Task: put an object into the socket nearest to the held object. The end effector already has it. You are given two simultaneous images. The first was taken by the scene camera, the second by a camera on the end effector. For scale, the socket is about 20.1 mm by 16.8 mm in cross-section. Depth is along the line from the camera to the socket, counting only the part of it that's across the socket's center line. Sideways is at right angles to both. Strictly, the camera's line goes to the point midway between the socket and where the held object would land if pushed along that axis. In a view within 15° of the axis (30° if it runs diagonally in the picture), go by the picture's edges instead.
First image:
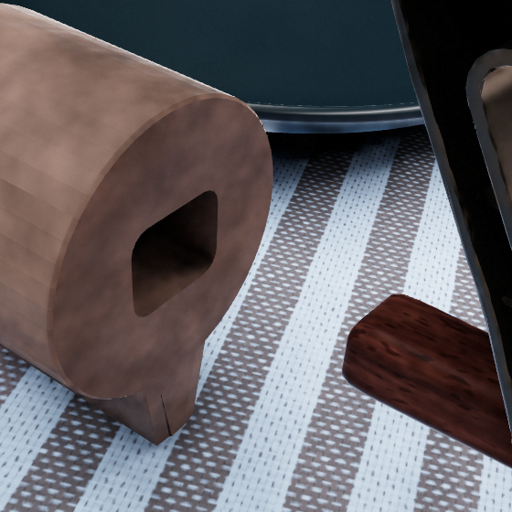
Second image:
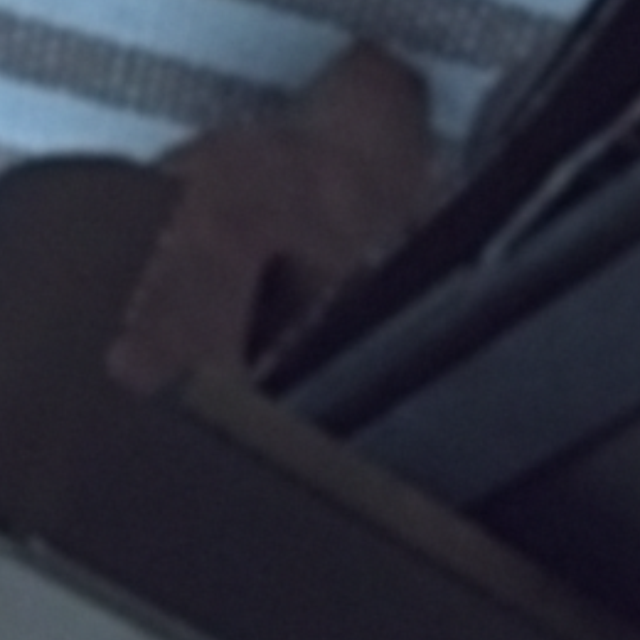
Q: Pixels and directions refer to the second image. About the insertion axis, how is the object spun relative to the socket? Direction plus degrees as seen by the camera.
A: CW 7°

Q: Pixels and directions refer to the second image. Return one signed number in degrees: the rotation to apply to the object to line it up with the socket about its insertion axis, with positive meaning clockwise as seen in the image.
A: -7

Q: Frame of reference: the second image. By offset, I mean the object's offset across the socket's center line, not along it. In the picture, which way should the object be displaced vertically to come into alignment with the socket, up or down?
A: Down

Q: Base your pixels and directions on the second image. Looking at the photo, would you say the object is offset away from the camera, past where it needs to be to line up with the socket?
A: No
